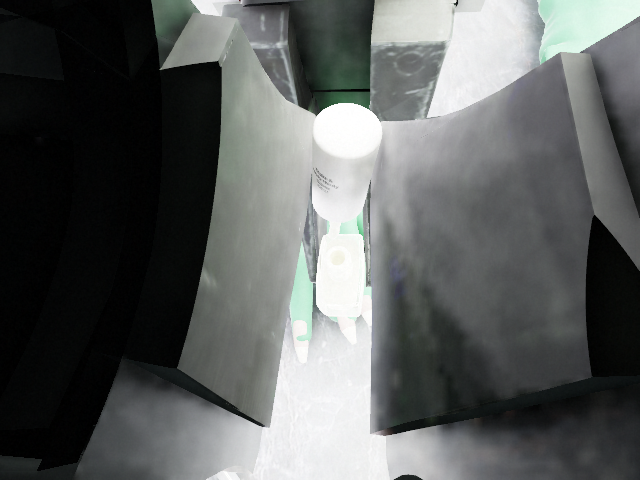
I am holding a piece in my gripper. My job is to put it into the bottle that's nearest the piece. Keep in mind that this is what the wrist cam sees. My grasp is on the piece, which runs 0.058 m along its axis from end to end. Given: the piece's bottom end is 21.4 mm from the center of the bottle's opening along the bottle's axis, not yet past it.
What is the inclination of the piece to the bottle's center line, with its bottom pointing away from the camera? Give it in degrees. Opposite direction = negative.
2
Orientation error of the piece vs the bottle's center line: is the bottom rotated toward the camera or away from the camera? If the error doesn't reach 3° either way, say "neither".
neither
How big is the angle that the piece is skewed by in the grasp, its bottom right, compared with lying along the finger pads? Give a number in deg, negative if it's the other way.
-1
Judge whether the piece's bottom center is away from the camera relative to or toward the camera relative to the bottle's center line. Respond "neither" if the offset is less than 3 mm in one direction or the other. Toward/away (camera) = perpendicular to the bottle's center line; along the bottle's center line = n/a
neither
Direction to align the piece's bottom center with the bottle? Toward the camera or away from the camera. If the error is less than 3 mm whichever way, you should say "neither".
neither
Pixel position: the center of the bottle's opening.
(337, 257)
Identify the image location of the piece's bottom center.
(333, 236)
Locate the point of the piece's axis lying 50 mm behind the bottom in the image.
(344, 151)
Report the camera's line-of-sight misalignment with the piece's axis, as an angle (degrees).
24°
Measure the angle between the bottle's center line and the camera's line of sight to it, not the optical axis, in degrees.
22°
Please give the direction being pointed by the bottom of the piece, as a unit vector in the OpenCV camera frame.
[-0.02, 0.40, 0.92]
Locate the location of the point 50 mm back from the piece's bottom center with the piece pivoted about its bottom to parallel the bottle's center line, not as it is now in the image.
(316, 149)
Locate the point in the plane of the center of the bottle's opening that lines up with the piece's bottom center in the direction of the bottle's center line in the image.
(337, 258)
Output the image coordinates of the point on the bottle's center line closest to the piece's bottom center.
(333, 235)
